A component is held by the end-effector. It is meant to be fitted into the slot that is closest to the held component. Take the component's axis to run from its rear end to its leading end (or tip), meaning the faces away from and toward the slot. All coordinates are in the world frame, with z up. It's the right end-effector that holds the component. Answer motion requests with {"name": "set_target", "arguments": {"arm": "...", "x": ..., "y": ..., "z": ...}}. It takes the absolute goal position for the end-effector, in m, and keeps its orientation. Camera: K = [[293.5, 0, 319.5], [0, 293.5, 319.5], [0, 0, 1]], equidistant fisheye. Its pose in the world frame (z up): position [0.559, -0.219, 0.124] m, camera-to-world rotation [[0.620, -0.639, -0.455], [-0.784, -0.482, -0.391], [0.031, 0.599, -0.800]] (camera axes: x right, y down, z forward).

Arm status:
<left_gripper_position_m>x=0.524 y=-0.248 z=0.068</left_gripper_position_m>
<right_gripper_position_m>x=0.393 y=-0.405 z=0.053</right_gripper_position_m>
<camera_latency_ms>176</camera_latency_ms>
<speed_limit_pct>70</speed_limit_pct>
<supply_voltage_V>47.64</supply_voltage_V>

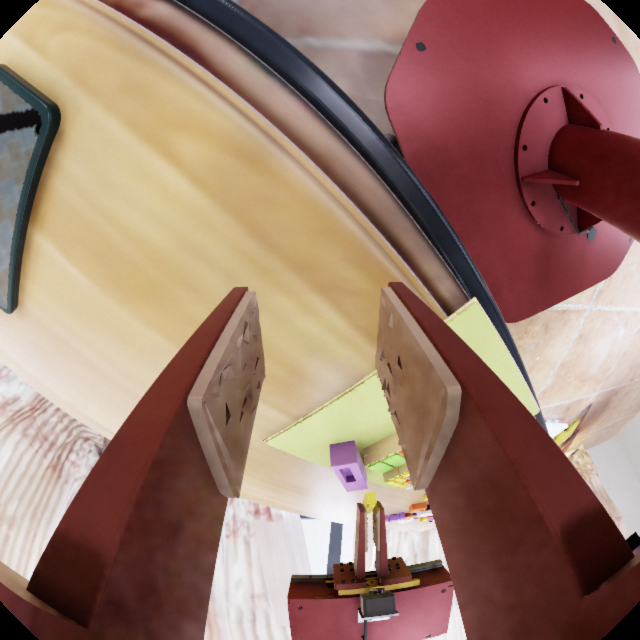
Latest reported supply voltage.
47.64 V

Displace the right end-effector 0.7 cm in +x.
{"name": "set_target", "arguments": {"arm": "right", "x": 0.400, "y": -0.405, "z": 0.053}}
